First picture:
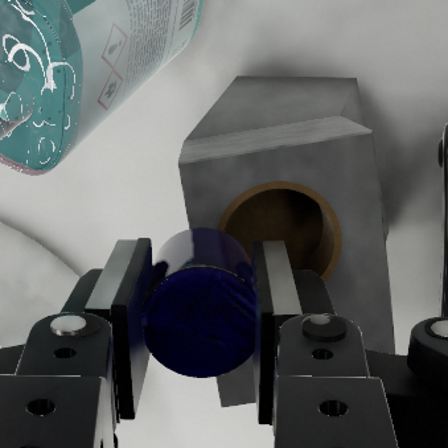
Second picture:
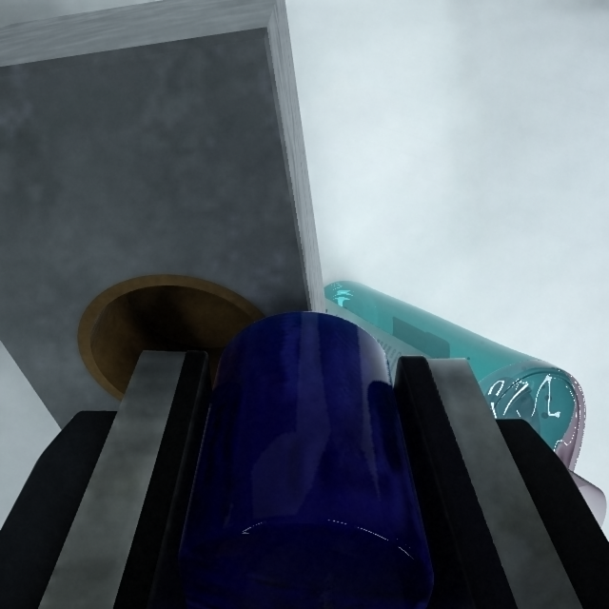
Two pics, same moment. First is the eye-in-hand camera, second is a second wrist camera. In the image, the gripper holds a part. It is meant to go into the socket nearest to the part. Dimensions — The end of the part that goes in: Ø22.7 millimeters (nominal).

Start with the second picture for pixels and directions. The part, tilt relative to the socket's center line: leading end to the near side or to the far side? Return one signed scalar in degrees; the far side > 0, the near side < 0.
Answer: 2.4
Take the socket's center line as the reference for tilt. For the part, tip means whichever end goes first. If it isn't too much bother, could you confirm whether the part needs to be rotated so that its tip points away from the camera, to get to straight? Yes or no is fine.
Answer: No
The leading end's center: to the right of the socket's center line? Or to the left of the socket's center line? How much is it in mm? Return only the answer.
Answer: Right, 16.9 mm
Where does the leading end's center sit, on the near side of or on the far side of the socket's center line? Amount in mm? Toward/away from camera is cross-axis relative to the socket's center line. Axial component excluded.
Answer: Near side, 7.3 mm
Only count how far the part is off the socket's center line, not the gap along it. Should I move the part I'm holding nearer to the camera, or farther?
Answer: I should move it farther.
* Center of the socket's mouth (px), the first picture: (278, 244)
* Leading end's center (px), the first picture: (201, 274)
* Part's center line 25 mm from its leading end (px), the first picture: (201, 321)
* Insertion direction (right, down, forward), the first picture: [0.01, -0.13, 0.99]
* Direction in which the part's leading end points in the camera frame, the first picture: [0.01, -0.18, 0.98]
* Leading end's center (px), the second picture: (303, 378)
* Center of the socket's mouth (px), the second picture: (182, 357)
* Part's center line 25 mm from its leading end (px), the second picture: (300, 577)
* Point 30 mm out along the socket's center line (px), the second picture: (123, 568)
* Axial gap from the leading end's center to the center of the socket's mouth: 8.1 mm
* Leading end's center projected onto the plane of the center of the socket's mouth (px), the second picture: (304, 336)
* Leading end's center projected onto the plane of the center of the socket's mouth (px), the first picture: (202, 263)
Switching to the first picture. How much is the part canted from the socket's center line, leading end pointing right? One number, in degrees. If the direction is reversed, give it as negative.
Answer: 0.0
